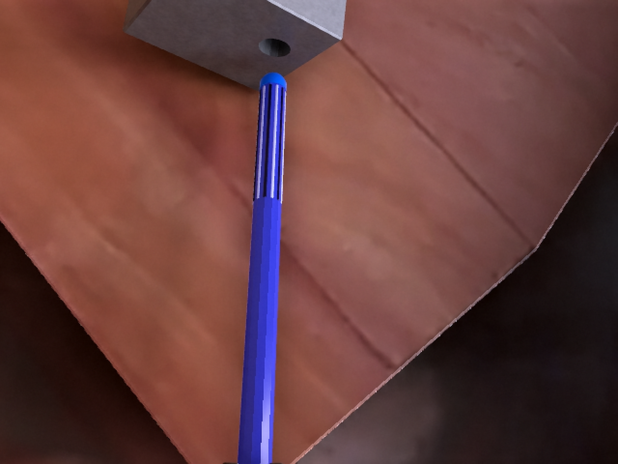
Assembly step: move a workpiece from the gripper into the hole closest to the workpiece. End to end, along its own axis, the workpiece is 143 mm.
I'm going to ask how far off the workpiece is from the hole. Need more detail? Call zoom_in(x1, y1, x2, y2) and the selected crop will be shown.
zoom_in(190, 20, 380, 210)
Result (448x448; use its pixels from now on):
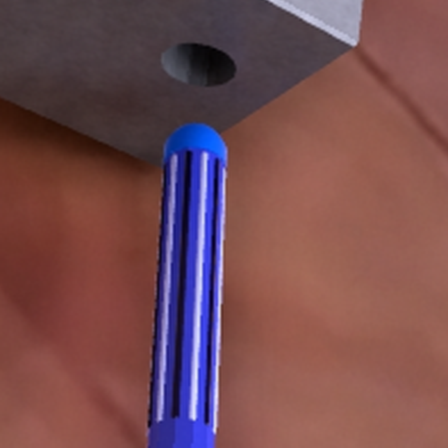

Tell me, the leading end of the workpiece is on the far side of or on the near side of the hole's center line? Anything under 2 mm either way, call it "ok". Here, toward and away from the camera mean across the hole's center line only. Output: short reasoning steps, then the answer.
Leading end at [195, 138], hole at [198, 65]
Gap along the axis ≈ 6.4 mm
Pushed straight in, it lands at [202, 87]
Its miss has a component of 20.9 px to the far side
Scale that way ≈ 5.03 px/mm
Offset = 20.9 / 5.03 = 4.2 mm
So: far side

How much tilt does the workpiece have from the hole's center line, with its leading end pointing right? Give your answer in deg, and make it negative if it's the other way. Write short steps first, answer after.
Leading end at [195, 138]
30 mm back along its center line: [184, 373]
If it were straight, that would be at [160, 397]
The difference has a component of 20.1 px right
At about 9.89 px/mm, that's 20.1 / 9.89 = 2.0 mm
Its rear end leans asin(2.0 / 30) = 4° that way, so its leading end points left
So: -4

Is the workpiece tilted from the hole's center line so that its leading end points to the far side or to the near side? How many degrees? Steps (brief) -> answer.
If it were straight, the workpiece would be seen about 61° from end-on
It's seen about 49° from end-on
Its rear end leans 61 - 49 = 12° to the near side, so its leading end points to the far side
So: far side, 12°
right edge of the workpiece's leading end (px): [226, 142]
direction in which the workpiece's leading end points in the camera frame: [0.01, -0.89, 0.46]
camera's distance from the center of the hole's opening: 16.2 cm
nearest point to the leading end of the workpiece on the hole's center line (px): [191, 118]
